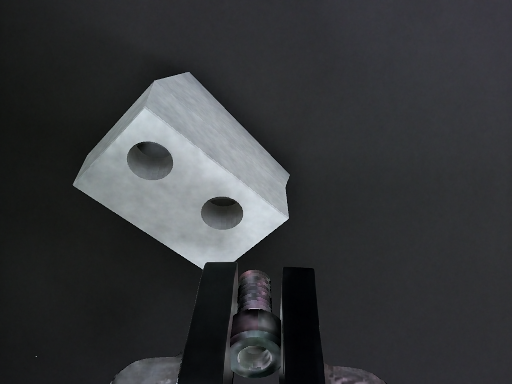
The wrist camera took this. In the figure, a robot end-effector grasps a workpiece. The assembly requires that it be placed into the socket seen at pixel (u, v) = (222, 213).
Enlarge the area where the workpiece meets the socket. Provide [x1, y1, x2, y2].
[140, 94, 430, 384]
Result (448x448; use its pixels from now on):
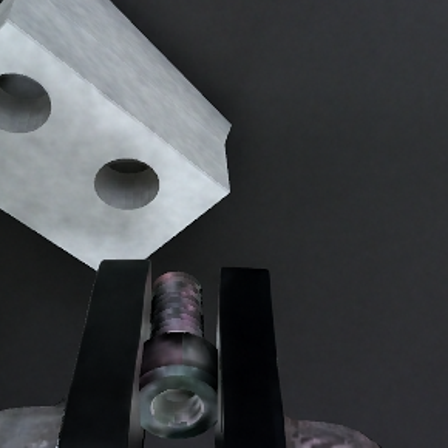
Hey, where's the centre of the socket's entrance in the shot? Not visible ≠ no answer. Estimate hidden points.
[126, 184]
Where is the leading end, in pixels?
[176, 292]
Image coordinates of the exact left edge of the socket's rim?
[93, 184]
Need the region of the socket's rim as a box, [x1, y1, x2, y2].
[93, 158, 159, 209]
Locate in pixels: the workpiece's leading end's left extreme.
[150, 291]
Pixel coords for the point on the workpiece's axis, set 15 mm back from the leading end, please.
[176, 360]
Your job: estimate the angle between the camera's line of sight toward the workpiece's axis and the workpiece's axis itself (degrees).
38
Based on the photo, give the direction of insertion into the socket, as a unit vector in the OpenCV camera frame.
[-0.02, -0.58, 0.81]
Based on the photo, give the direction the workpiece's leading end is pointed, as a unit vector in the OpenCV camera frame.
[-0.01, -0.46, 0.89]
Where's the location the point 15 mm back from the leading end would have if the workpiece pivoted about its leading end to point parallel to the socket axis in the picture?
[178, 371]
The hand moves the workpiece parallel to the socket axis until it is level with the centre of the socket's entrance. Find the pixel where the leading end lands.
[174, 202]
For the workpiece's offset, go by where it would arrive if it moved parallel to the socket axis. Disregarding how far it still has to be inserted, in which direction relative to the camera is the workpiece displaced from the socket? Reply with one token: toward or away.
away
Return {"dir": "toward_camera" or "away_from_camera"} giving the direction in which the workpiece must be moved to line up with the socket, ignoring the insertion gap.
{"dir": "toward_camera"}
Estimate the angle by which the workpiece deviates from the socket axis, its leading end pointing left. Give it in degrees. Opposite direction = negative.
-1
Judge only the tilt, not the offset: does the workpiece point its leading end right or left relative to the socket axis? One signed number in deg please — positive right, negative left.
+1
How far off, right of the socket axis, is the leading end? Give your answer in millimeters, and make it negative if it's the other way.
+8
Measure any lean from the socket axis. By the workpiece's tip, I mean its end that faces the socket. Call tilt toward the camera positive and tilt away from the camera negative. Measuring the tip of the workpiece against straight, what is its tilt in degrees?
-8°
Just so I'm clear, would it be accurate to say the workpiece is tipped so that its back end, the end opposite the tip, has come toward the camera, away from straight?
Yes
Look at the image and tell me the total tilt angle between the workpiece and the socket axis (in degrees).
8
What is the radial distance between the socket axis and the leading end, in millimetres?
9
